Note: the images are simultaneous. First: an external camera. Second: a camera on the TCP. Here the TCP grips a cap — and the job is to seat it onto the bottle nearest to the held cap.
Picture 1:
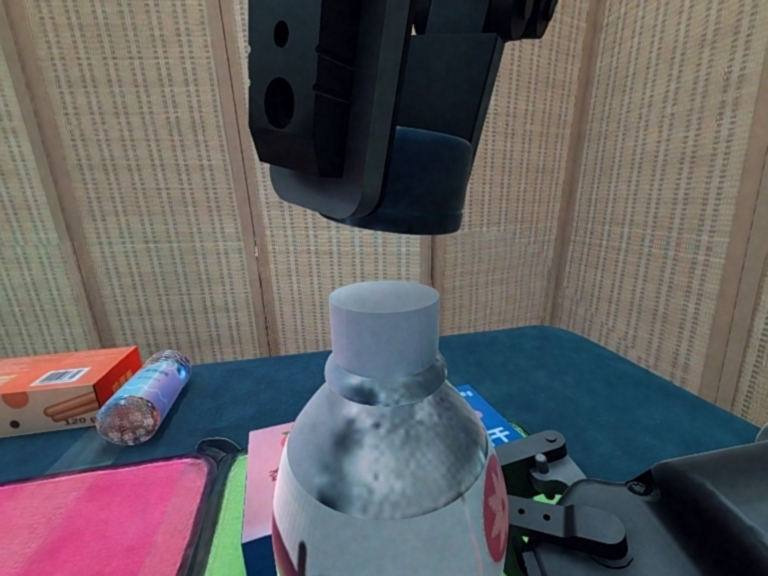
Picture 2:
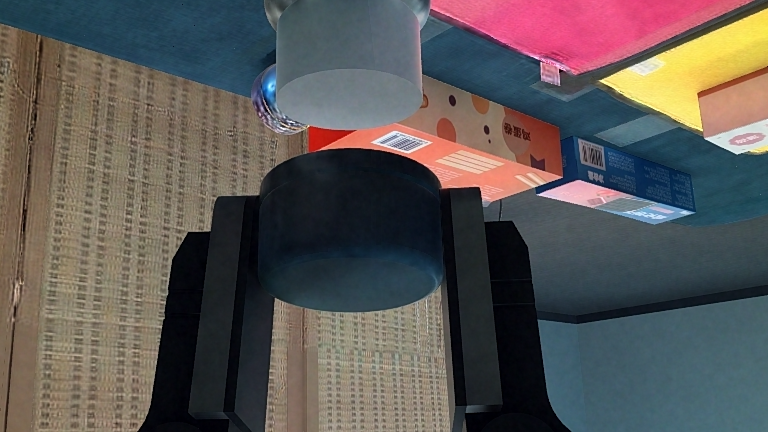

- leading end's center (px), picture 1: (389, 220)
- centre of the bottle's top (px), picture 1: (384, 293)
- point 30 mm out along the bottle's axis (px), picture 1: (382, 163)
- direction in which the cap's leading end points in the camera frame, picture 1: [-0.12, 0.93, 0.35]
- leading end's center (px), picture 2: (351, 191)
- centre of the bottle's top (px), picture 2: (349, 103)
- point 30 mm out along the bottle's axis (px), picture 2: (352, 262)
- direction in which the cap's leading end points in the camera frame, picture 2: [-0.02, -0.91, 0.42]
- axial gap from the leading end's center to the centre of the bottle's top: 18 mm
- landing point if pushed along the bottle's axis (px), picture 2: (350, 98)
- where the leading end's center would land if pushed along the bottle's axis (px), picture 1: (389, 294)
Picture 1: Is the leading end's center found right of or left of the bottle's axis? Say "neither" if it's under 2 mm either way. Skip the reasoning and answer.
neither
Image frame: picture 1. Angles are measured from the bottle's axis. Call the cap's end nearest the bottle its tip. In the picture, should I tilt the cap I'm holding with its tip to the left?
No
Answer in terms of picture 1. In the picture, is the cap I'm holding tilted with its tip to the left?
Yes
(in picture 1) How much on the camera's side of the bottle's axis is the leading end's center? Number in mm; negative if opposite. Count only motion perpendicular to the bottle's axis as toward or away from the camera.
1
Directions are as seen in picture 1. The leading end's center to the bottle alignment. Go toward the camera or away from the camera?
away
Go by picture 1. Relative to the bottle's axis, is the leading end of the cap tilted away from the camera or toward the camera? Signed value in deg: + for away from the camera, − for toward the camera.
5
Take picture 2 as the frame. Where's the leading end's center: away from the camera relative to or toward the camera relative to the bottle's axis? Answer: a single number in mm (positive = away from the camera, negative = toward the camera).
-2
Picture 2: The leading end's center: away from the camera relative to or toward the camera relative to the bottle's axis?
toward
